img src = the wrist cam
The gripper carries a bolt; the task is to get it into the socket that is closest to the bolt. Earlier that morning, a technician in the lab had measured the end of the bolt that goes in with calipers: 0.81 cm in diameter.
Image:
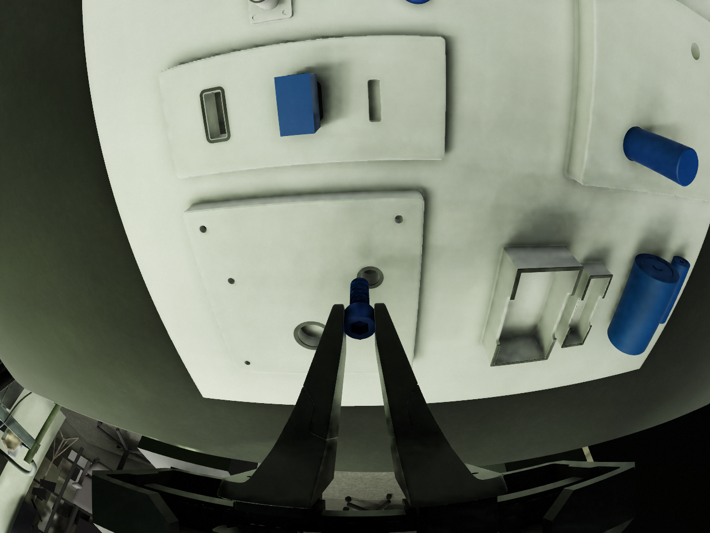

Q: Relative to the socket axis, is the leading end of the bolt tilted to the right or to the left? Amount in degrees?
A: left, 1°
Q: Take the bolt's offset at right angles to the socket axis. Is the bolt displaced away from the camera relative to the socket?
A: No
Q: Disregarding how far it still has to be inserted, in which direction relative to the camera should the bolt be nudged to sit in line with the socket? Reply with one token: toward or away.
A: away
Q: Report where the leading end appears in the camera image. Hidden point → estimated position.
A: (359,284)
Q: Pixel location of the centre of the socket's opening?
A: (370,277)
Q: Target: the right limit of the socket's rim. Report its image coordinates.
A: (379,277)
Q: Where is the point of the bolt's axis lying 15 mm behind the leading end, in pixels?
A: (359,305)
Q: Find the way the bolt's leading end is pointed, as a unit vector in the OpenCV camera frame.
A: [0.01, -0.53, 0.85]
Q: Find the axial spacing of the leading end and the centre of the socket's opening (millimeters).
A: 9.1 mm
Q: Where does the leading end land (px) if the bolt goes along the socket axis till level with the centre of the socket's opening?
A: (359,273)
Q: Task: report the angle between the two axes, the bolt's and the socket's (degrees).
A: 1°
